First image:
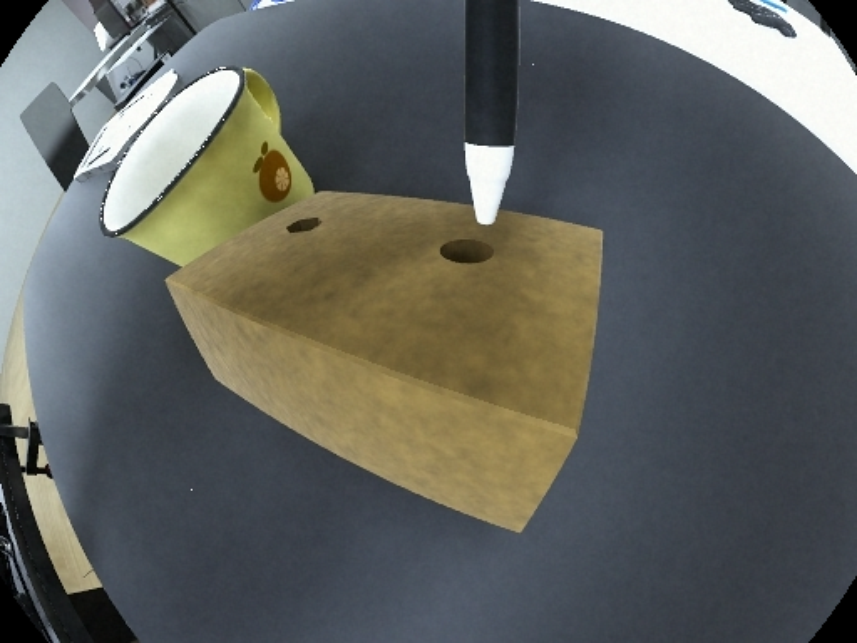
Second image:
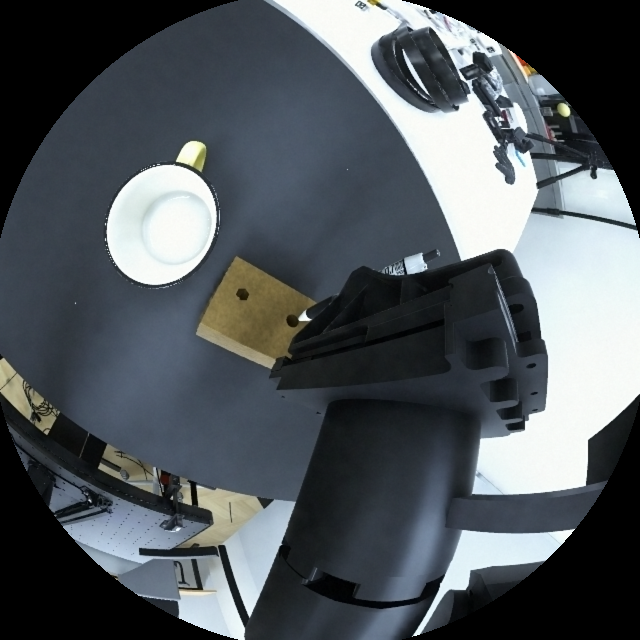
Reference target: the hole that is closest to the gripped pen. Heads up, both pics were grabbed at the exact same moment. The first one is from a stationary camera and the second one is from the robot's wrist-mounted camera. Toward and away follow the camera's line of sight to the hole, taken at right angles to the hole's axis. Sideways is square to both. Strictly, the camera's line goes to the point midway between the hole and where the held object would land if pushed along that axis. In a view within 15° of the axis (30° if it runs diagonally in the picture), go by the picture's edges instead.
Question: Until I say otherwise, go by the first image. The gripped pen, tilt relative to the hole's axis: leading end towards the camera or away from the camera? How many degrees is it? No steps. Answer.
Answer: Away, 1°

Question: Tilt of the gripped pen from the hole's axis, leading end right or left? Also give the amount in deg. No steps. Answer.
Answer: Left, 1°
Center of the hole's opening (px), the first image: (466, 250)
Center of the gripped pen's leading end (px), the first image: (485, 221)
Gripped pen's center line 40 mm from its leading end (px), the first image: (492, 41)
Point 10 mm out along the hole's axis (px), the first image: (467, 211)
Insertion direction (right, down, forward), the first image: [0.04, 0.79, 0.62]
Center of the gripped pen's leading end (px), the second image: (300, 319)
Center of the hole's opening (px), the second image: (292, 320)
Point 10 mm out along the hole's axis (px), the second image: (297, 318)
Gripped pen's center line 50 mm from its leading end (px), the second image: (333, 302)
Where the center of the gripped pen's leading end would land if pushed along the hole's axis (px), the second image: (296, 321)
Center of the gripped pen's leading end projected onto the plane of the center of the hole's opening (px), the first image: (484, 250)

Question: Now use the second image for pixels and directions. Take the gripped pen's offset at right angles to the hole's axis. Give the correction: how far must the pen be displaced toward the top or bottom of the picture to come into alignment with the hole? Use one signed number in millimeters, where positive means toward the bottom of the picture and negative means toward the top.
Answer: -2.0 mm

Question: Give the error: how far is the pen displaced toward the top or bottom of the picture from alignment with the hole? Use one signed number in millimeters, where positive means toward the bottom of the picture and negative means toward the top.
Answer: +2.0 mm
